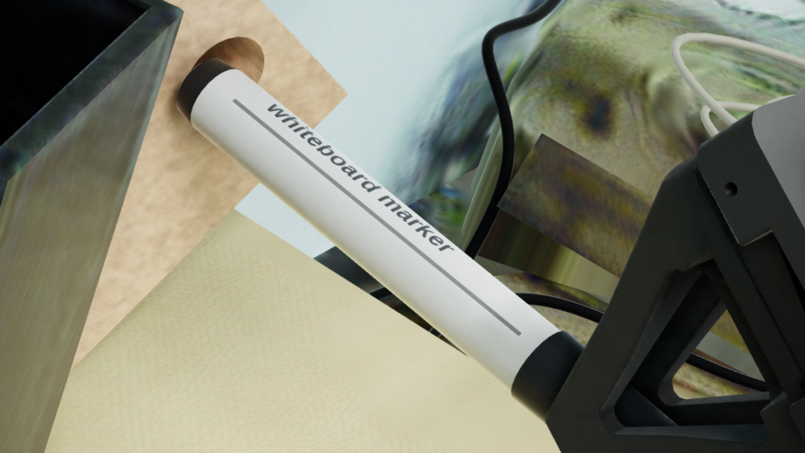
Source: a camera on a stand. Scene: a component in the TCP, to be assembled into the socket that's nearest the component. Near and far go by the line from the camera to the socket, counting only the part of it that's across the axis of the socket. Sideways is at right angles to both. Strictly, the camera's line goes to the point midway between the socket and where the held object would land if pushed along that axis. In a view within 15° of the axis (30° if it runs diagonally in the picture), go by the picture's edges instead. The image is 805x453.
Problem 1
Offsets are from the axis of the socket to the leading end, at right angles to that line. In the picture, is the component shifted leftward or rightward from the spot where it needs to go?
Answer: It's shifted leftward.

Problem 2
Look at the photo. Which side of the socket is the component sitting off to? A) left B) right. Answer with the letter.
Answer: A

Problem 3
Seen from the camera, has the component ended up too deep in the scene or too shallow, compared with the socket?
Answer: Too shallow

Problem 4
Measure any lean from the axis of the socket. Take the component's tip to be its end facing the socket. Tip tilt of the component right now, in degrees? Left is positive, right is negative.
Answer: +5°

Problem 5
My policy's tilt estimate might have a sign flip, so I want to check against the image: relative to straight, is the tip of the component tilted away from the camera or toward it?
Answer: The tip is tilted toward the camera.

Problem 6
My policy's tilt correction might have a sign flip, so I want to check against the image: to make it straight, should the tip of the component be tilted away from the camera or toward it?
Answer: The tip should be tilted away from the camera.
